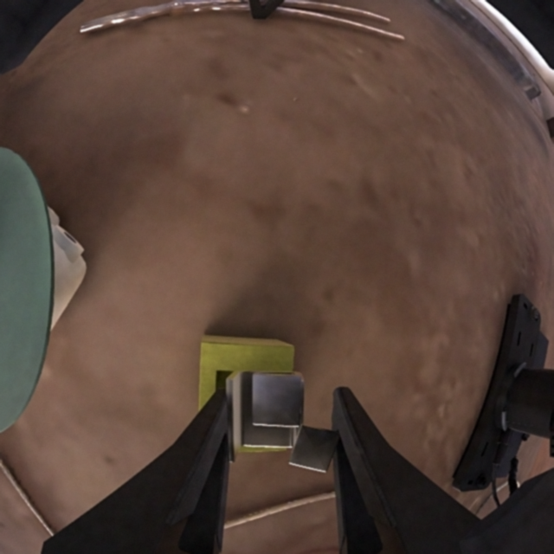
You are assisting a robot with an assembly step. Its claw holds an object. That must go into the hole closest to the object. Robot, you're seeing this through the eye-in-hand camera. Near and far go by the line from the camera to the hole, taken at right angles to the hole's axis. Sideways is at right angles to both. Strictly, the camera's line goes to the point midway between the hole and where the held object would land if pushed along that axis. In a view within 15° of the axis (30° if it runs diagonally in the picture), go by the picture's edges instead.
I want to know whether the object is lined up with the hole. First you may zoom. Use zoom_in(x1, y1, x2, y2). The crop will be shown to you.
zoom_in(200, 320, 340, 460)
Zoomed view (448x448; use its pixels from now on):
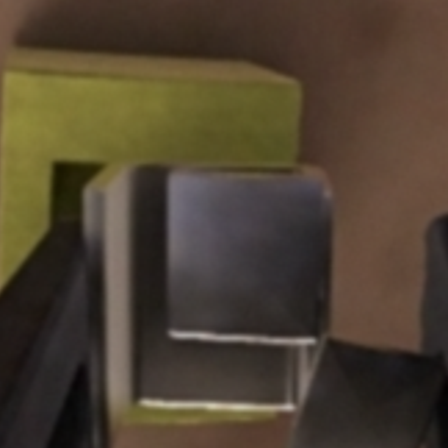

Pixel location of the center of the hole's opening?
[145, 278]

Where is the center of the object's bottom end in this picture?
[215, 286]

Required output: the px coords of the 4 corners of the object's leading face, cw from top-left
[118, 159], [315, 163], [310, 401], [121, 396]

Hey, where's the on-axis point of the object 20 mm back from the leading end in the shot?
[205, 342]

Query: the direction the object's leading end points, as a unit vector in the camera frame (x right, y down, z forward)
[0.02, 0.17, 0.98]

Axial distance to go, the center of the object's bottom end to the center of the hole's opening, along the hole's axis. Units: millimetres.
13.8 mm

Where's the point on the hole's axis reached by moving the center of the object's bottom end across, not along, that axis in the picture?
[161, 314]

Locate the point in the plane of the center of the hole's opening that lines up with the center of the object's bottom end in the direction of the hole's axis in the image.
[194, 254]

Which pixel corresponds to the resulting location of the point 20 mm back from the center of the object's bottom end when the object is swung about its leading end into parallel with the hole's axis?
[258, 348]

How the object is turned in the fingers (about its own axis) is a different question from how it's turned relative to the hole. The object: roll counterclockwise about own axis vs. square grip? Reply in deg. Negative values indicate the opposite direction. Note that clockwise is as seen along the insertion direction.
0

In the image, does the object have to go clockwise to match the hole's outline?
Yes.

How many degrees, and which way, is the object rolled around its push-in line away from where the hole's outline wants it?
3° counterclockwise.

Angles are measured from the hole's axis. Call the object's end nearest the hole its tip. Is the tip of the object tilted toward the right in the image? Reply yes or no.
yes

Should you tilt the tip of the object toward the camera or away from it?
toward

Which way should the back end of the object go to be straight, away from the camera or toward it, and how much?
Away from the camera, 9 degrees.
